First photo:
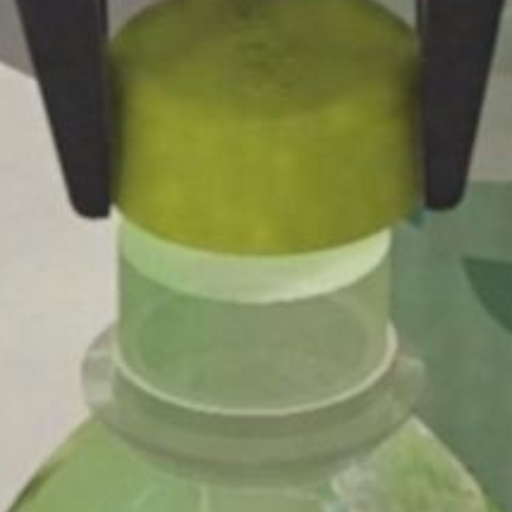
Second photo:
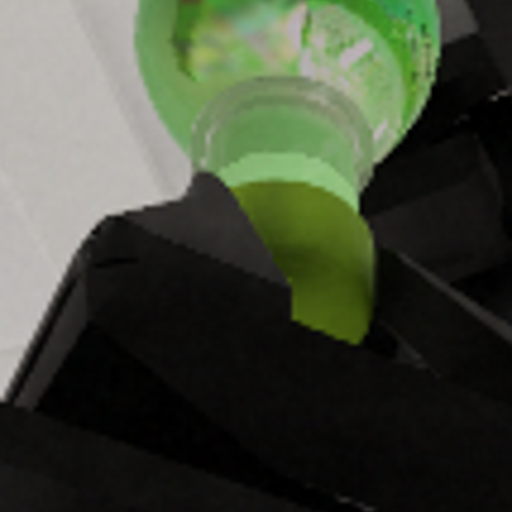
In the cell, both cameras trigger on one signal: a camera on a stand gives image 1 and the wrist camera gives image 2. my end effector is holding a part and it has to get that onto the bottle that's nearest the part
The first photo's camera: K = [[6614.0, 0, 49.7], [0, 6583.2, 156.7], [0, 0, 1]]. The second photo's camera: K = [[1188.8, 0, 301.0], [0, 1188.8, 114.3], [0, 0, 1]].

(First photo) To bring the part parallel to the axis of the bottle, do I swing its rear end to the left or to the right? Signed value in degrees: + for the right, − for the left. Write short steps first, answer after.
Leading end at (265, 175)
10 mm back along its center line: (264, 81)
If it were straight, that would be at (265, 81)
The difference has a component of 1.3 px to the left
At about 10.82 px/mm, that's 1.3 / 10.82 = 0.1 mm
Its rear end leans asin(0.1 / 10) = 1° that way, so its leading end points to the right
So: 1

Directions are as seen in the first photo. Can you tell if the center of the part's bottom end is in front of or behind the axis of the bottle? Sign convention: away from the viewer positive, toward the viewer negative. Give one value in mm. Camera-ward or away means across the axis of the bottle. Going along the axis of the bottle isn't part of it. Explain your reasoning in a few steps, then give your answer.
The first photo: leading end at (265, 175), bottle at (253, 232)
The second photo: leading end at (279, 252), bottle at (279, 212)
Let g be the gap along the axis, d the offset away from the first photo's camera, and s the offset to the right in the first photo
s ≈ 1.2 mm
In the first photo it looks 5.4 mm out along the axis: 0.87 g + 0.5 d = 5.4
In the second photo it looks 6.3 mm out along the axis: 0.66 g - 0.68 d + 0.32 s = 6.3
Solving: g = 7.2 mm, d = -1.7 mm
So: -1.7

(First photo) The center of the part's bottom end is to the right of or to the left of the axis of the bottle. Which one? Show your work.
Leading end at (265, 175), bottle at (253, 232)
Gap along the axis ≈ 7.2 mm
Pushed straight on, it lands at (265, 241)
Its miss has a component of 12.3 px to the right
Scale that way ≈ 10.66 px/mm
Offset = 12.3 / 10.66 = 1.2 mm
So: right

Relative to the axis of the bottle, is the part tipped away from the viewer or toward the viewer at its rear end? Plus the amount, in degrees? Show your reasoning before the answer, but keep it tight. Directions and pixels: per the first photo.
If it were straight, the part would be seen about 61° from end-on
It's seen about 60° from end-on
Its rear end leans 61 - 60 = 1° toward the viewer, so its leading end points away from the viewer
So: toward, 1°
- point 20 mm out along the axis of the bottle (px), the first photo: (252, 46)
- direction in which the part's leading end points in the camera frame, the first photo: [0.03, 0.87, 0.49]
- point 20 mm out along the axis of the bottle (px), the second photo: (275, 300)
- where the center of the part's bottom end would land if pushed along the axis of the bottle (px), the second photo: (281, 222)

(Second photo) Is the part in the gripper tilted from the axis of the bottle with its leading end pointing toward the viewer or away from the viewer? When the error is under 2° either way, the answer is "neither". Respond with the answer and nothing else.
neither
